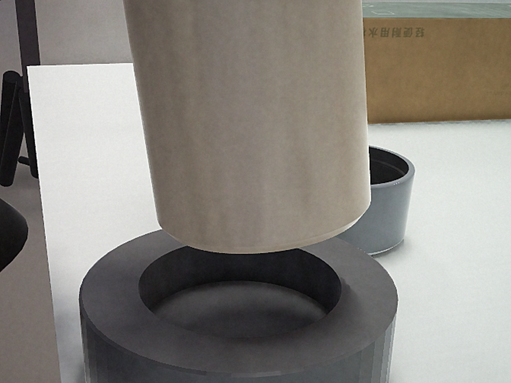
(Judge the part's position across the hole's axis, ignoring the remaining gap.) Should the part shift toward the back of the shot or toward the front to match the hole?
Toward the back
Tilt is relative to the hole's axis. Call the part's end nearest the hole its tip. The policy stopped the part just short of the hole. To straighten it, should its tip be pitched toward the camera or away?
Its tip should be pitched away from the camera.
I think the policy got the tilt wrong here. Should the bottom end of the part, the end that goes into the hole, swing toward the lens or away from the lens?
away
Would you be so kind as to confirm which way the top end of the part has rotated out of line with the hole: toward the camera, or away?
Away
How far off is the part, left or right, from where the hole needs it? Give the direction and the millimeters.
6 mm right
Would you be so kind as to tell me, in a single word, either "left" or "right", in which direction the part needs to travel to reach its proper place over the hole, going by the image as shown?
left
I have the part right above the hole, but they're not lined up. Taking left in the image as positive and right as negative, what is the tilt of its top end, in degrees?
7°
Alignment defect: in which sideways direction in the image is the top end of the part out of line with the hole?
Left
